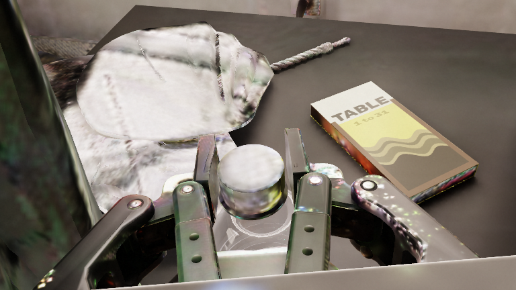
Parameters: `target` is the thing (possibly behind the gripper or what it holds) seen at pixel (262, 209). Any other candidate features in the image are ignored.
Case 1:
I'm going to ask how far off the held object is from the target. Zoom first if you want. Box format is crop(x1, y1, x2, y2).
crop(170, 140, 320, 290)
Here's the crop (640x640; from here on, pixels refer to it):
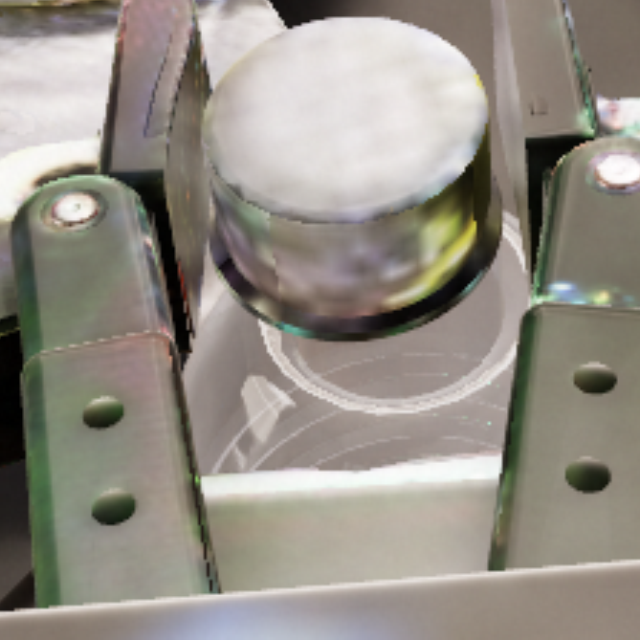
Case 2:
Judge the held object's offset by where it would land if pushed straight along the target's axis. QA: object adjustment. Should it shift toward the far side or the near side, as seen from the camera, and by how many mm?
Far side, 6 mm
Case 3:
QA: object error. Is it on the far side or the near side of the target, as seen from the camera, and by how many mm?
Near side, 6 mm
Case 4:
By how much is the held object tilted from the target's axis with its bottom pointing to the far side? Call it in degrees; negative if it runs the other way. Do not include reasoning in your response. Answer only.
+1
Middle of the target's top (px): [396, 296]
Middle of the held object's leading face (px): [356, 225]
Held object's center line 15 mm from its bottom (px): [344, 131]
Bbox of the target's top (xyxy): [241, 180, 551, 426]
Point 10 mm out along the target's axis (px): [390, 240]
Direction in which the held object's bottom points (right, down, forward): [0.07, 0.73, 0.68]
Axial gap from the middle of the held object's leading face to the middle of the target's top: 20 mm
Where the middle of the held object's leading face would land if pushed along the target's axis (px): [368, 339]
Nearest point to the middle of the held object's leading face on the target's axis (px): [385, 182]
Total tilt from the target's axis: 1°
